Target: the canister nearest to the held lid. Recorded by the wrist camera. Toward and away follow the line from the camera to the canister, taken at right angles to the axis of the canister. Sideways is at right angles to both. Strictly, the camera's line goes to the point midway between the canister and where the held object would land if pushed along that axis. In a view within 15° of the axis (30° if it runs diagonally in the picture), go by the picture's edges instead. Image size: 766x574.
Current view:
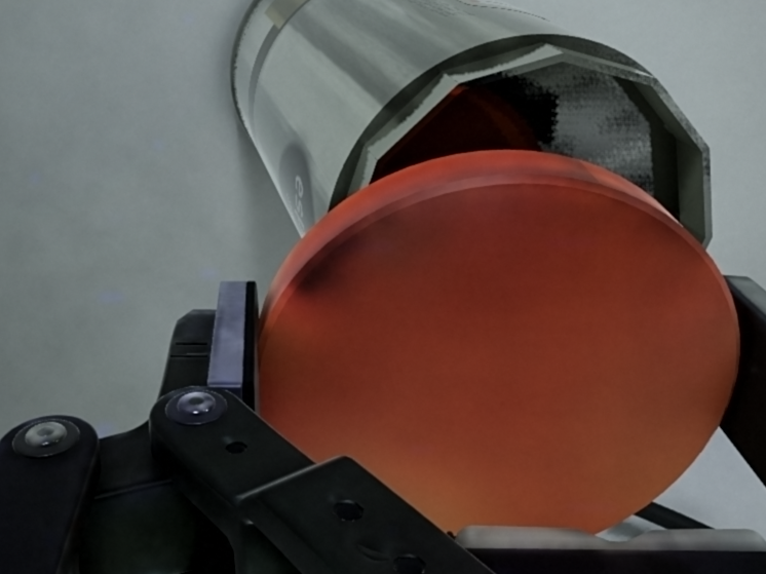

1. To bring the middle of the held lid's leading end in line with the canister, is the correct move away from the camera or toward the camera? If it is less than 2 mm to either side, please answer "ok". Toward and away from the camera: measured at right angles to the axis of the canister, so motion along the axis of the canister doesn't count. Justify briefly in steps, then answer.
Leading end at [478, 354], canister at [534, 247]
Gap along the axis ≈ 12.2 mm
Pushed straight on, it lands at [452, 319]
Its miss has a component of 4.0 px away from the camera
Scale that way ≈ 4.6 px/mm
Offset = 4.0 / 4.6 = 0.9 mm
So: ok
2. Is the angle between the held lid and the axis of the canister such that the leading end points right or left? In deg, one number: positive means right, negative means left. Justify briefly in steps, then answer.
Leading end at [478, 354]
10 mm back along its center line: [492, 393]
If it were straight, that would be at [503, 388]
The difference has a component of 11.4 px left
At about 6.3 px/mm, that's 11.4 / 6.3 = 1.8 mm
Its rear end leans asin(1.8 / 10) = 10° that way, so its leading end points right
So: 10
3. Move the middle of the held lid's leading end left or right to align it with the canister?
right
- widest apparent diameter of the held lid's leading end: 459 px
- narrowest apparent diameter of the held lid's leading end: 362 px
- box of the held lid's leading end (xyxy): [255, 149, 709, 517]
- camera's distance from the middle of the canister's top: 16.7 cm
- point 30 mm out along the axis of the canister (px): [625, 333]
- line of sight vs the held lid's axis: 39°
